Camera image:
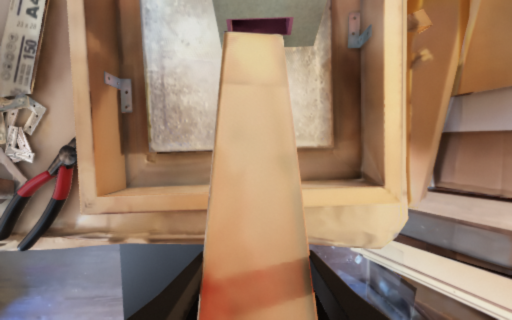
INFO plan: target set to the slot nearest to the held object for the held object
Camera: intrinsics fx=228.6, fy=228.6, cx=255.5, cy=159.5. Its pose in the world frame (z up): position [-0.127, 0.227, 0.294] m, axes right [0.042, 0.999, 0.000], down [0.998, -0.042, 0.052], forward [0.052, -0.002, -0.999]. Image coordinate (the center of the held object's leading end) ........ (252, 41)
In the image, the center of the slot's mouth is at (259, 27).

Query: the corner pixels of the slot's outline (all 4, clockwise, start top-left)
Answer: (230, 20), (289, 18), (287, 34), (232, 36)
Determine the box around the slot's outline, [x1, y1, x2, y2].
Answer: [230, 18, 289, 36]
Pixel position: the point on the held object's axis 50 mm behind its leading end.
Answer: (254, 80)
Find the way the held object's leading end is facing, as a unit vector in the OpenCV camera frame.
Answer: [-0.03, -0.84, 0.54]
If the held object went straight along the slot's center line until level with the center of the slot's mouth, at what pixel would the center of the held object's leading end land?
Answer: (252, 29)
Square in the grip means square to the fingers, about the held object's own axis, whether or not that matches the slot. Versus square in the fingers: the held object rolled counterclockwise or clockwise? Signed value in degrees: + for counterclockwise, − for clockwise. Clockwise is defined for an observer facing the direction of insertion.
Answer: -5
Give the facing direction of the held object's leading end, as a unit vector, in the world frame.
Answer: [-0.81, 0.01, -0.58]
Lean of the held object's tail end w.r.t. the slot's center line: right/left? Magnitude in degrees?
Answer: 0°
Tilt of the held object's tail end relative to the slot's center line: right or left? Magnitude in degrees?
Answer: 0°
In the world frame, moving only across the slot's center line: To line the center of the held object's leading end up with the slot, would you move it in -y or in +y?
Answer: +y
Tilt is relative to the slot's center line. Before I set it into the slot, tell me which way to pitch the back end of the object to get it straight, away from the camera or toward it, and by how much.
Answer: Away from the camera by 15°
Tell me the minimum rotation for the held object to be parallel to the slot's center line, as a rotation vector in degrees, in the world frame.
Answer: [0, 15, 0]
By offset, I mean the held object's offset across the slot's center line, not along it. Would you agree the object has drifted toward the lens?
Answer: No
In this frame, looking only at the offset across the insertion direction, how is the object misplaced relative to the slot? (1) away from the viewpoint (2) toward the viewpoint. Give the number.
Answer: 1
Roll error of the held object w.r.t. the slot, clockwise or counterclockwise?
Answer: clockwise
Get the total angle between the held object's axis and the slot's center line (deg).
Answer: 15°
